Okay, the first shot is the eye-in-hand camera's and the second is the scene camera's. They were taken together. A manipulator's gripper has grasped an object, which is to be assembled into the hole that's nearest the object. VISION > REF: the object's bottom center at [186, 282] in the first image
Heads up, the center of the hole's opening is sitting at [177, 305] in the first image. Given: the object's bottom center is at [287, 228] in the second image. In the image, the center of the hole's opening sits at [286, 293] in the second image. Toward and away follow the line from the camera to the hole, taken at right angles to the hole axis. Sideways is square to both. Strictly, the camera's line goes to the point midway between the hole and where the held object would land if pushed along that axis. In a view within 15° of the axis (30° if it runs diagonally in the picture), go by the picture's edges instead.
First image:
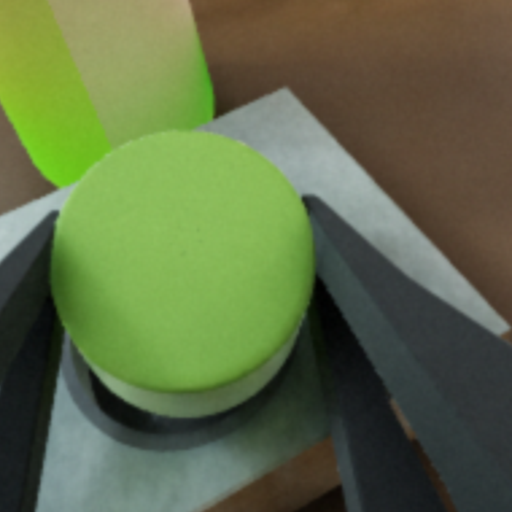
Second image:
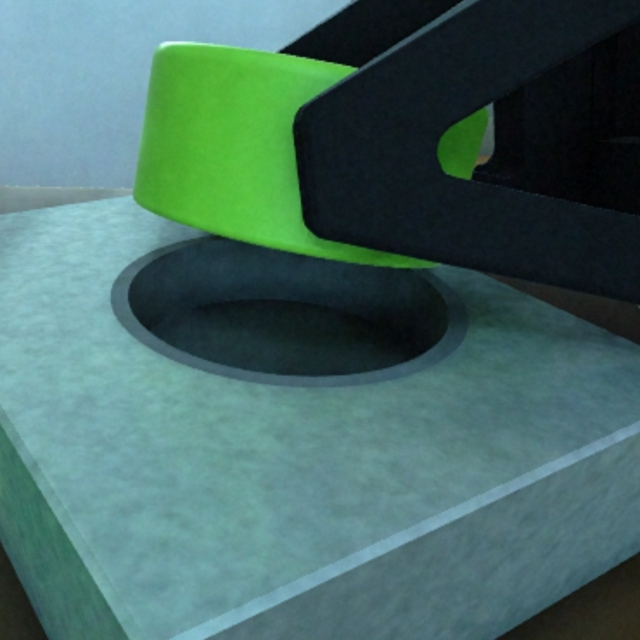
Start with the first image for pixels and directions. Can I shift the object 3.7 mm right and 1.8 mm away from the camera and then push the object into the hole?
Not yet. That move goes the wrong way. Tilt the object's rear end 5.2 degrees left and 13.6 degrees away from the camera, pivoting on its bottom. Shift the object 3.7 mm left and 1.8 mm away from the camera. Then guide it straight in.
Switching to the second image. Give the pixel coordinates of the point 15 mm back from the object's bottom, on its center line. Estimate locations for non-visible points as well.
[309, 126]
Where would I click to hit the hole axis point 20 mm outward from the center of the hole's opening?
[299, 164]
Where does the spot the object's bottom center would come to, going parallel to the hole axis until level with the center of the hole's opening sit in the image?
[282, 282]
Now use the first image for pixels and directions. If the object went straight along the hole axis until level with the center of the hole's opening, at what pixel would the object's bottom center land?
[195, 304]
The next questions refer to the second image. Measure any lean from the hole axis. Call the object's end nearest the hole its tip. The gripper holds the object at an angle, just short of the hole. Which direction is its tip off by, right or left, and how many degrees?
Left, 7.3 degrees
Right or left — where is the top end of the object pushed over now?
It is pushed over to the right.
